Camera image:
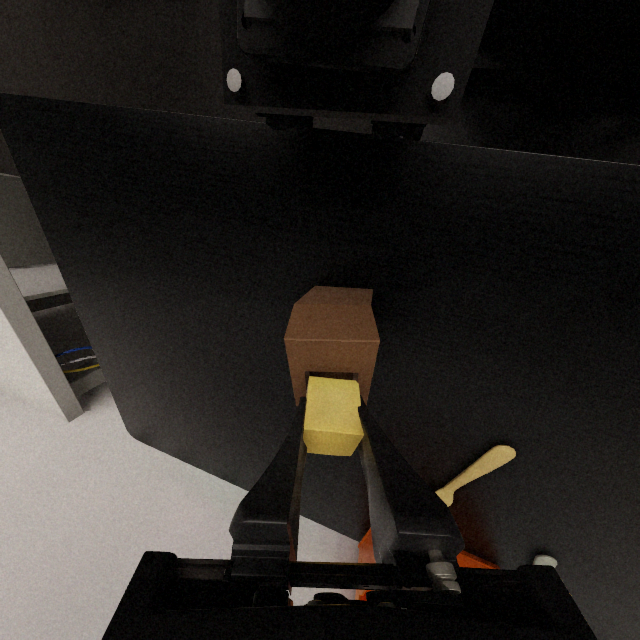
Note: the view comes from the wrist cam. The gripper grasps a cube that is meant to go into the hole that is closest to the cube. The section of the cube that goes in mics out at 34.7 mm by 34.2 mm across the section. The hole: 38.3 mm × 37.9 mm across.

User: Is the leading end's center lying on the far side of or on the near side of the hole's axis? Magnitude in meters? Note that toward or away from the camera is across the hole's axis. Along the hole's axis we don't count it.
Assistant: Near side, 0.002 m
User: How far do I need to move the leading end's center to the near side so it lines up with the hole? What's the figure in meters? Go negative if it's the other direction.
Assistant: -0.002
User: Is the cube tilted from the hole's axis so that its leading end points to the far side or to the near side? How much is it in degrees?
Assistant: Near side, 1 deg
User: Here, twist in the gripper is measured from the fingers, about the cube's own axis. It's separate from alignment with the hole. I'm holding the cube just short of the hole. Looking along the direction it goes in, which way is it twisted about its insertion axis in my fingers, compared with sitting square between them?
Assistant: Clockwise
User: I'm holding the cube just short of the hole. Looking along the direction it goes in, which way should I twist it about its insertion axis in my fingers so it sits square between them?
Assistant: Counterclockwise
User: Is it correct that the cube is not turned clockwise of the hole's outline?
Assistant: No
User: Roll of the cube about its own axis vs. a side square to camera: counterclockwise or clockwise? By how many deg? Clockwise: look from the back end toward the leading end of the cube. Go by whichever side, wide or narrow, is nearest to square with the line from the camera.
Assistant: Clockwise, 9 deg
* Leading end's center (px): x=330, y=391
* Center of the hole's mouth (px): x=330, y=387
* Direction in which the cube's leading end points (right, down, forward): [0.03, -0.62, 0.79]
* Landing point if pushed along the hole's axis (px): x=330, y=386
